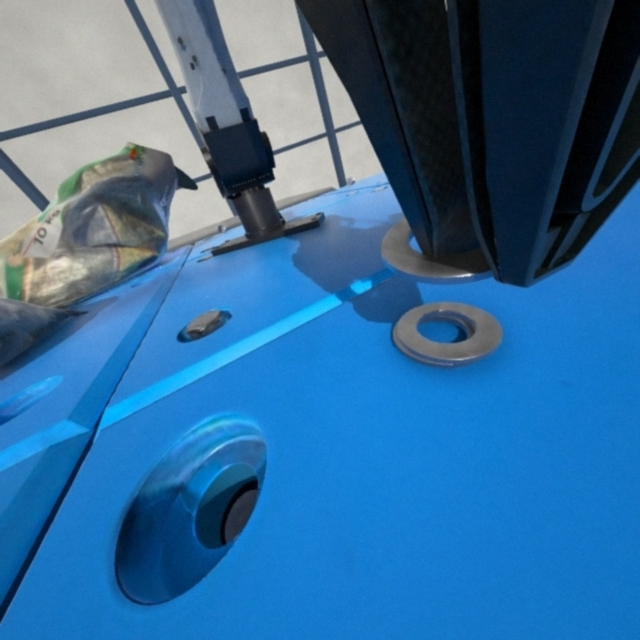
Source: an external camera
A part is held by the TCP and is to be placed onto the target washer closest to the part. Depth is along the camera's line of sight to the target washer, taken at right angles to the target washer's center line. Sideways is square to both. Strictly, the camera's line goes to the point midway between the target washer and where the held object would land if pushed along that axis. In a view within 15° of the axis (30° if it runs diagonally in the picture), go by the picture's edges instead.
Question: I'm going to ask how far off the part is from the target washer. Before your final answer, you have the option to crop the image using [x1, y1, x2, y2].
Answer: [310, 180, 610, 480]
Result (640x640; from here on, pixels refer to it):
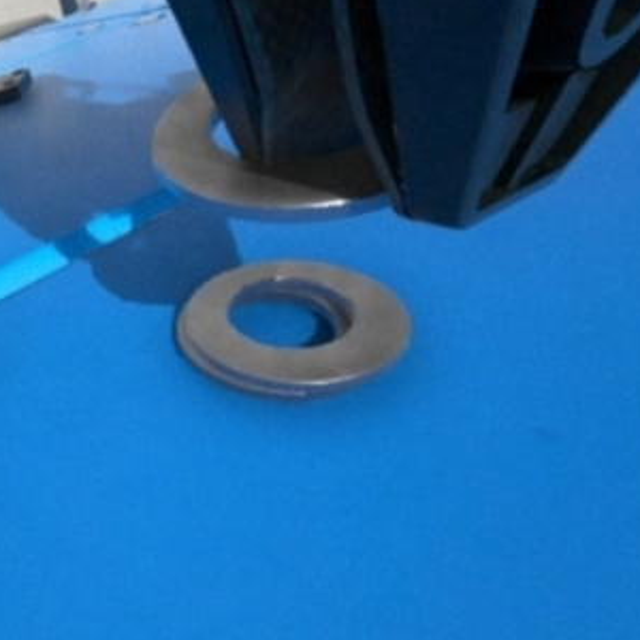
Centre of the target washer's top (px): x=286, y=309
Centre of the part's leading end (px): x=296, y=130
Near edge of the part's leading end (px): x=291, y=226
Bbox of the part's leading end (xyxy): [154, 57, 489, 225]
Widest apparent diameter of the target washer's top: 228 px
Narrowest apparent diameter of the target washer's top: 122 px
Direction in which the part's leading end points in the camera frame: [0.35, 0.63, 0.69]
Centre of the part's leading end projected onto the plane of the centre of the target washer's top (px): x=286, y=341
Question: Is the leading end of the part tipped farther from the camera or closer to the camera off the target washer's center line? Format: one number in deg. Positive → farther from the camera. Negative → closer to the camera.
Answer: +13.5
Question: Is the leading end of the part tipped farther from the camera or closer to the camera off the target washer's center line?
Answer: Farther
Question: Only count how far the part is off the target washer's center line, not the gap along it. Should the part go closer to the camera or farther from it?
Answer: Farther
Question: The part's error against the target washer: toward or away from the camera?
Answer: Toward
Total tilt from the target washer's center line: 13.6 degrees
